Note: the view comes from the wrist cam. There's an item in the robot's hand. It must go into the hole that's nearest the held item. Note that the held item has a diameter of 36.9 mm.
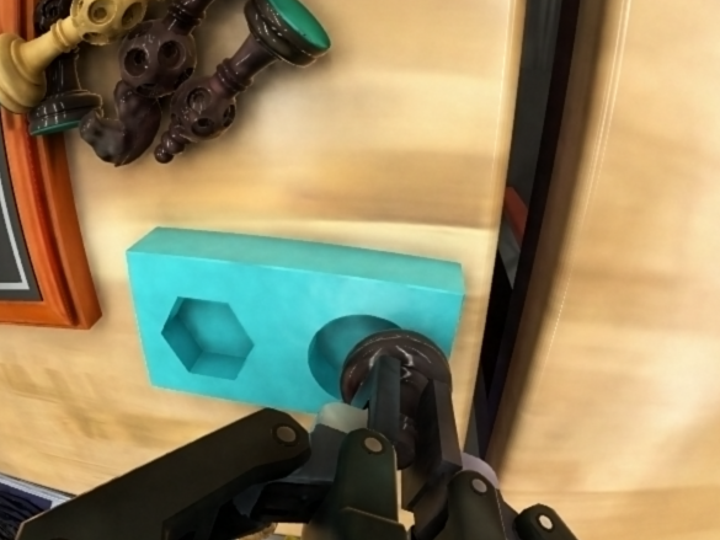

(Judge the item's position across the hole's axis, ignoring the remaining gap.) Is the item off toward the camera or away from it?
toward
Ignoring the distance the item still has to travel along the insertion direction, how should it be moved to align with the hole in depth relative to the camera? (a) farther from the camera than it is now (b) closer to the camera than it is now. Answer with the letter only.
a
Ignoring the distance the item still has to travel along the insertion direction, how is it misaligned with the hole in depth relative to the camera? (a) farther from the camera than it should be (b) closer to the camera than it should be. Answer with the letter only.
b
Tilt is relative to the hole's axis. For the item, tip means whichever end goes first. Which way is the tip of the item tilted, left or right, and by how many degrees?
Left, 2 degrees
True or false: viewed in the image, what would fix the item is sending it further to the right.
False
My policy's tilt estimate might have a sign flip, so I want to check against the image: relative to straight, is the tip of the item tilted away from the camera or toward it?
The tip is tilted away from the camera.
